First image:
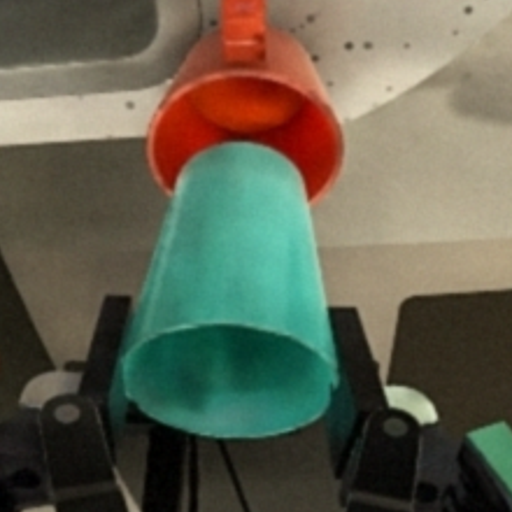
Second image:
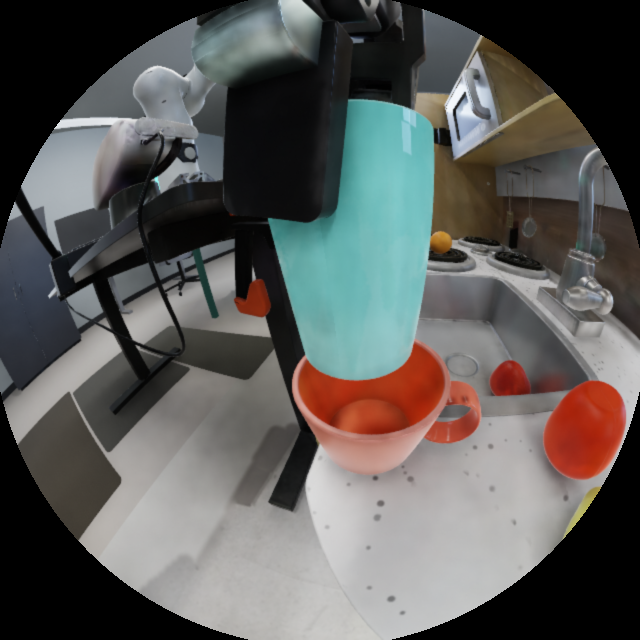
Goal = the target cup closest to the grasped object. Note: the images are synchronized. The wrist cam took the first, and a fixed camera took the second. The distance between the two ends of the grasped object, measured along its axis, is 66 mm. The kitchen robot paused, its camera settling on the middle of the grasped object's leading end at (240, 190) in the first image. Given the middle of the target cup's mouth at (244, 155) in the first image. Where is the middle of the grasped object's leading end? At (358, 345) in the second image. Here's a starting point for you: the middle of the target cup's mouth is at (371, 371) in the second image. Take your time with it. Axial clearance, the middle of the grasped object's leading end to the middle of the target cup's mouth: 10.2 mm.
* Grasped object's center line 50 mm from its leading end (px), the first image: (232, 332)
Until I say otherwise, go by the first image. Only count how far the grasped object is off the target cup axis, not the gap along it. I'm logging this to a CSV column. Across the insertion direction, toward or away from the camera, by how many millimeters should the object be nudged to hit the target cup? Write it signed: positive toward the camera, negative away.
5
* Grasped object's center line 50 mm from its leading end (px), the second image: (347, 189)
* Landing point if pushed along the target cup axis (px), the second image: (359, 367)
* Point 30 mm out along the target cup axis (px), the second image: (371, 293)
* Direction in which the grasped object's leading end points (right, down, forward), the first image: [0.01, -0.63, 0.78]
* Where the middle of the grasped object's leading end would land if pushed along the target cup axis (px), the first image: (241, 168)
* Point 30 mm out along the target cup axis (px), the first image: (241, 227)
